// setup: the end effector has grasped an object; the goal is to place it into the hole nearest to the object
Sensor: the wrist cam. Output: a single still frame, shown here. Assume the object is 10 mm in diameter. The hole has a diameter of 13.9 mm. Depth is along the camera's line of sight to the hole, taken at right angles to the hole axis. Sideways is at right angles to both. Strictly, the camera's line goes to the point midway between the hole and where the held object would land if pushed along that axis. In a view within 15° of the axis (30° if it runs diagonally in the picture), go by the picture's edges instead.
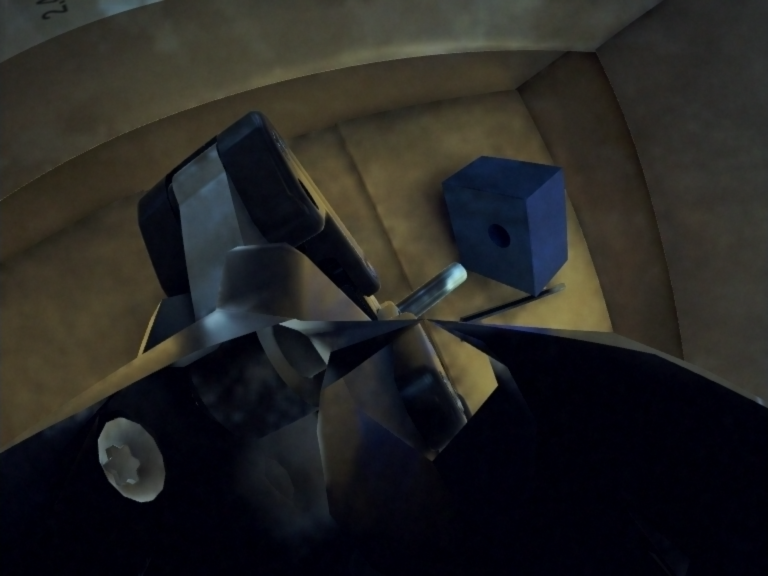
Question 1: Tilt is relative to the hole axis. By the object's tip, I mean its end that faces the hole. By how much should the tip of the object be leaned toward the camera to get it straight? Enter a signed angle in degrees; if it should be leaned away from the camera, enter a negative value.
4°
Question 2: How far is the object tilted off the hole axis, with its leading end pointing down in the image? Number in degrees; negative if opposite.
+3
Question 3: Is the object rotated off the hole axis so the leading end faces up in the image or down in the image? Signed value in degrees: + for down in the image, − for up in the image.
+3
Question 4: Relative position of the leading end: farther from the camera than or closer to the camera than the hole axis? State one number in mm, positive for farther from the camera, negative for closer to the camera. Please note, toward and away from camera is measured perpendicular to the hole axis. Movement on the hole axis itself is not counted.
+2.0
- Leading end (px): (459, 271)
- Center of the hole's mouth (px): (499, 236)
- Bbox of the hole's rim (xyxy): [487, 224, 510, 247]
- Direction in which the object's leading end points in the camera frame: [0.75, -0.52, 0.42]
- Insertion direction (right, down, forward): [0.73, -0.58, 0.36]
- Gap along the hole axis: 30.5 mm
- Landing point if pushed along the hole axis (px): (497, 237)
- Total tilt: 5 deg
